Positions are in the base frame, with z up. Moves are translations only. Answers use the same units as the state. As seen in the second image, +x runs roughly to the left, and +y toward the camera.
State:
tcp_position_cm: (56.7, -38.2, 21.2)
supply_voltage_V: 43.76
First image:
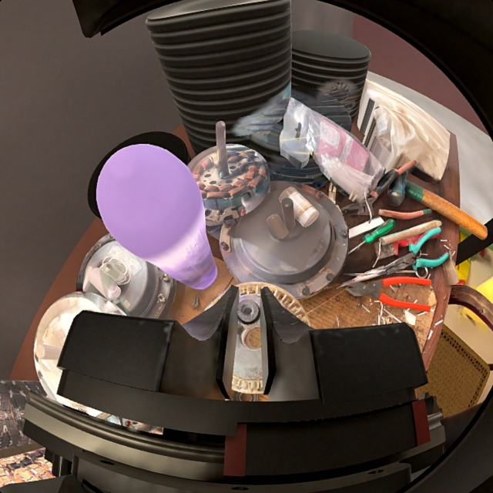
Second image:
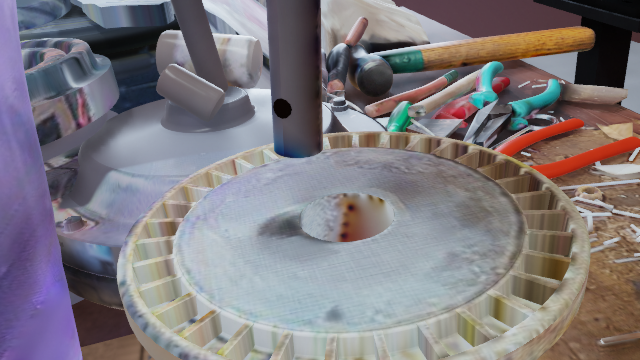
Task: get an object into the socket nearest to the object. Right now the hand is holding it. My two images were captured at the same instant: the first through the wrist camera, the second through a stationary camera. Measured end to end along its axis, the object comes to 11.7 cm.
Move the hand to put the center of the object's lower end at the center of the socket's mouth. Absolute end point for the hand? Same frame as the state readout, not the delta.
(55.5, -37.4, 19.4)

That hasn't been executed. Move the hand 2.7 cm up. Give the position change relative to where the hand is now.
(0.0, 0.0, 2.7)
